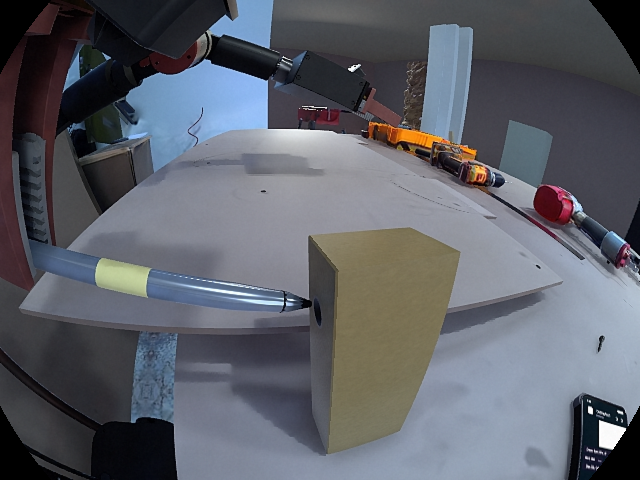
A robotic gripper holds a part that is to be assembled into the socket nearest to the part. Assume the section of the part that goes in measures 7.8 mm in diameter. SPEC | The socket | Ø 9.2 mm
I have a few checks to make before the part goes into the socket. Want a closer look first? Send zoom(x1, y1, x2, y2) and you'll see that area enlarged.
zoom(230, 260, 340, 370)
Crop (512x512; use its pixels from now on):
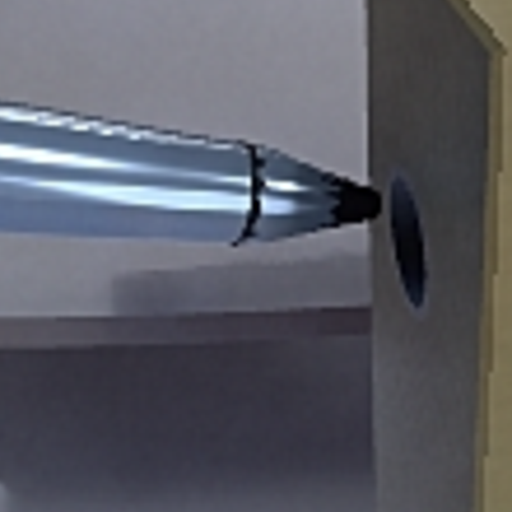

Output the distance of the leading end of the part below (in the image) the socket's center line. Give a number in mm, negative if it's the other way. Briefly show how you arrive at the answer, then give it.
Leading end at [375, 204], socket at [407, 241]
Gap along the axis ≈ 1.3 mm
Pushed straight in, it lands at [393, 202]
Its miss has a component of 41.3 px up in the image
Scale that way ≈ 14.08 px/mm
Offset = 41.3 / 14.08 = 2.9 mm
So: -2.9

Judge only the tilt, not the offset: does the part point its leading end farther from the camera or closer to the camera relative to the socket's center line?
Farther

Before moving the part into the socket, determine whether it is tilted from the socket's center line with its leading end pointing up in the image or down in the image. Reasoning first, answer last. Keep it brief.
Leading end at [375, 204]
20 mm back along its center line: [97, 178]
If it were straight, that would be at [94, 239]
The difference has a component of 57.2 px up in the image
At about 14.77 px/mm, that's 57.2 / 14.77 = 3.9 mm
Its tail end leans asin(3.9 / 20) = 11° that way, so its leading end points down in the image
So: Down

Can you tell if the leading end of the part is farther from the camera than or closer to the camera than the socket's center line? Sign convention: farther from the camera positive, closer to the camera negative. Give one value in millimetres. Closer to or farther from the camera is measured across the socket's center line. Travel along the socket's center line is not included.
+2.5

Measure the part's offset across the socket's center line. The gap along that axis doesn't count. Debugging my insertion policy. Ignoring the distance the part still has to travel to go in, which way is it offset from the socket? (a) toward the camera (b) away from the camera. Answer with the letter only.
b

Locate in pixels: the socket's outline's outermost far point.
[393, 242]

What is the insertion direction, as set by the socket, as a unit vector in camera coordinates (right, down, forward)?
[0.96, -0.08, 0.26]

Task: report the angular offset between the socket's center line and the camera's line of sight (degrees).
78°

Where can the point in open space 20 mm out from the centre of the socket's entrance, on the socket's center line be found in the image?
[117, 280]

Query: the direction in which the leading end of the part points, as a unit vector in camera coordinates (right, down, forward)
[0.90, 0.17, 0.40]

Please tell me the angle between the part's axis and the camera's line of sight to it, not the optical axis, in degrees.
67°
